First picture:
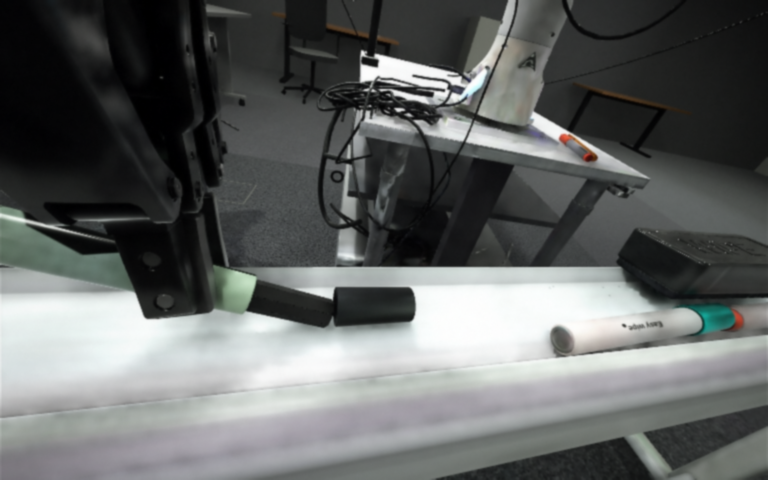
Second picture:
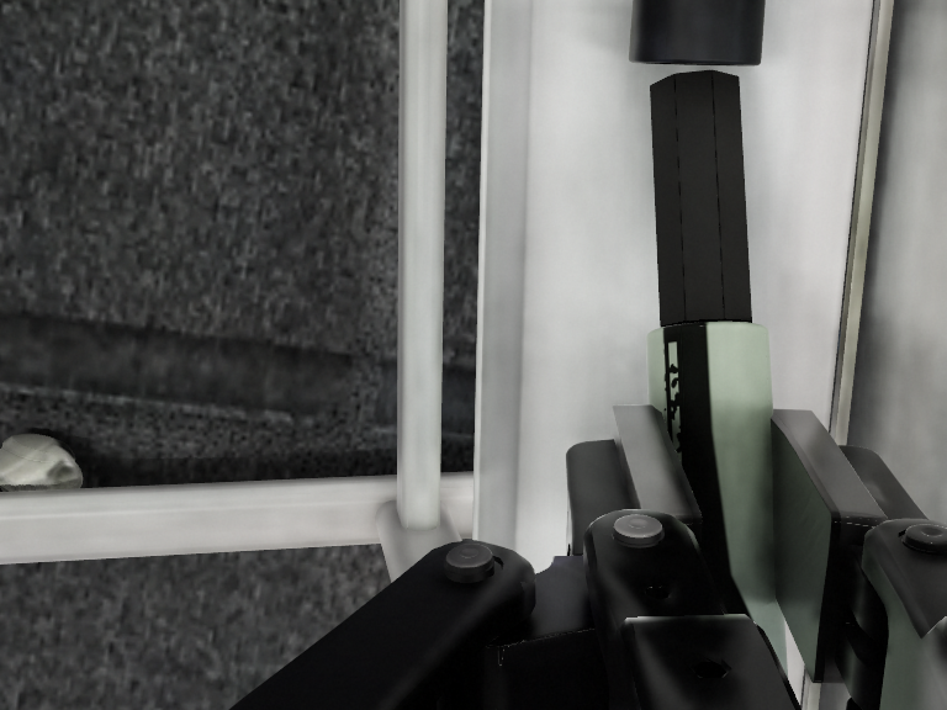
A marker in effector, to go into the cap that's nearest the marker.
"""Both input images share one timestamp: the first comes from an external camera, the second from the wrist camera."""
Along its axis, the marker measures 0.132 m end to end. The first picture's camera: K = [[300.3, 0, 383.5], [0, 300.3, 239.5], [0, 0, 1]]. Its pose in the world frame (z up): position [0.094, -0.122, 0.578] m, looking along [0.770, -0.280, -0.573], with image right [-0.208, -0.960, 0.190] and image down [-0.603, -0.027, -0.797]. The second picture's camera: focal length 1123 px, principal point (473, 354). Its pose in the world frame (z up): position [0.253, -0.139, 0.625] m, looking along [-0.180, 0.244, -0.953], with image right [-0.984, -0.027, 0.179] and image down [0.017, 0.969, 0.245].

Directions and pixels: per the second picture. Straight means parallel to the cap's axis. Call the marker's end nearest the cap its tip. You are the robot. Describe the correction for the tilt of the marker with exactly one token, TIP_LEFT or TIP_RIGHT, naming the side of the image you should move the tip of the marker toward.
TIP_RIGHT
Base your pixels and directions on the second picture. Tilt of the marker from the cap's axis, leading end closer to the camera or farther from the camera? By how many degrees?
farther, 21°
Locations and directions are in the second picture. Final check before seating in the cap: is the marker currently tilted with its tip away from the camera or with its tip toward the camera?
It is tilted with its tip 21° away from the camera.
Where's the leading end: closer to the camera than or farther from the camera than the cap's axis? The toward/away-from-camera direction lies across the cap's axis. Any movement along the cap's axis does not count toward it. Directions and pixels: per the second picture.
farther
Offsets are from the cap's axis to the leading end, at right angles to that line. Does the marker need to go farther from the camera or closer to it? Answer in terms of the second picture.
Closer to the camera, by 3.3 mm.
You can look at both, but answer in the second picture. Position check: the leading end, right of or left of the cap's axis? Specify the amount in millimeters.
right, 0.4 mm
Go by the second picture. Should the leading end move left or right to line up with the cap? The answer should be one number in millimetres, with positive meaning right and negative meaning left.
-0.4
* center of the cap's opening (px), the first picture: (334, 306)
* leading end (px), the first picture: (327, 313)
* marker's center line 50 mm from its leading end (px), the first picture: (215, 286)
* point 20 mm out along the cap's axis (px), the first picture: (291, 308)
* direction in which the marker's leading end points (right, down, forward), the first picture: [0.83, 0.33, 0.46]
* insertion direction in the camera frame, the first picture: [0.96, 0.03, 0.28]
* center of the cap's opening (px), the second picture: (693, 64)
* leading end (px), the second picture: (694, 87)
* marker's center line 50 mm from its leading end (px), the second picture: (710, 423)
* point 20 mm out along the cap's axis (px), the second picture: (683, 202)
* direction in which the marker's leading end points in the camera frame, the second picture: [-0.02, -0.99, 0.13]
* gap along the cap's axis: 3.3 mm
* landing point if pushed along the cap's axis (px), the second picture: (696, 64)
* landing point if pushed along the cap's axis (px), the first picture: (334, 313)
